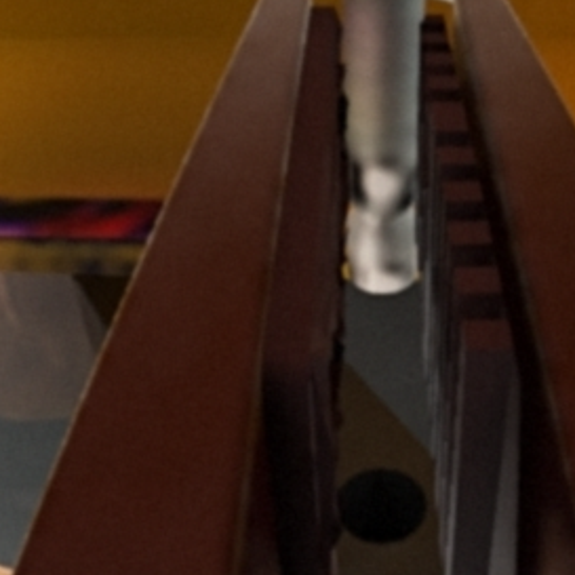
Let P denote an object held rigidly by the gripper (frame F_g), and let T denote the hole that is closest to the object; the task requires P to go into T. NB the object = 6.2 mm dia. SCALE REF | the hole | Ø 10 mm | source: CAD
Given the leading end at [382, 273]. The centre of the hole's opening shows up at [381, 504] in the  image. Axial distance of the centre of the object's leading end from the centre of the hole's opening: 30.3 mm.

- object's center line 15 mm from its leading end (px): [383, 131]
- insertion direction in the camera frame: [-0.01, 0.82, 0.57]
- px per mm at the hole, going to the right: 9.2
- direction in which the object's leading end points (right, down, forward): [-0.01, 0.85, 0.52]
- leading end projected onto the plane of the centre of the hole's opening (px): [381, 469]

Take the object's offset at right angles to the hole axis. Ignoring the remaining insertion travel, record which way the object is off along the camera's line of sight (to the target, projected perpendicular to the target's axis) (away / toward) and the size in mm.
Away, 4.9 mm

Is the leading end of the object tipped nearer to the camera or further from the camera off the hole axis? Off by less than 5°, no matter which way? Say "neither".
neither

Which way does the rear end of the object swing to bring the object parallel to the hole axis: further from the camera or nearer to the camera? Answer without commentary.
nearer
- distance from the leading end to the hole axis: 4.9 mm
